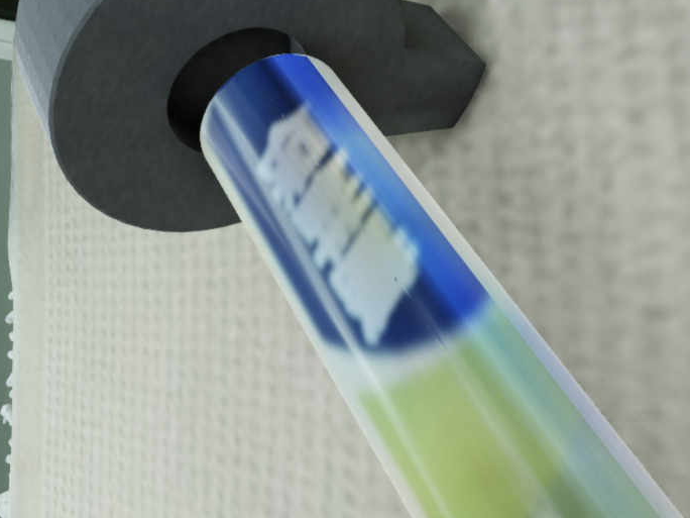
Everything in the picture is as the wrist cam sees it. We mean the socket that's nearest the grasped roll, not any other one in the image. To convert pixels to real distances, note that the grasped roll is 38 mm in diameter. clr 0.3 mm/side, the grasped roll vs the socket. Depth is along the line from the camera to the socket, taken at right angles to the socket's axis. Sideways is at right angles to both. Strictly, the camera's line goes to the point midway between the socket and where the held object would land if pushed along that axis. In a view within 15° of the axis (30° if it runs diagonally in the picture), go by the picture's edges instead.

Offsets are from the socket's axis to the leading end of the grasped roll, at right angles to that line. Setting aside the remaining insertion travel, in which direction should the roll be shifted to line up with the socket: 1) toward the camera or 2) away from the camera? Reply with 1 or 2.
1
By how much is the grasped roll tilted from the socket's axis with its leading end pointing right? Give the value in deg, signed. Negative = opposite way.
0
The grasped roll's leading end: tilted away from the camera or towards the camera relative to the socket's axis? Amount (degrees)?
1 deg away
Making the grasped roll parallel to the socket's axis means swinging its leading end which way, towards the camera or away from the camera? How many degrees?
1 deg towards
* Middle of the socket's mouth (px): (240, 94)
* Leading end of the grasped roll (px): (269, 115)
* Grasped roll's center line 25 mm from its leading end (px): (313, 180)
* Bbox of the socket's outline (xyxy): [167, 27, 309, 154]
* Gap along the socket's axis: 8.7 mm
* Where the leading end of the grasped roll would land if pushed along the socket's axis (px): (255, 94)
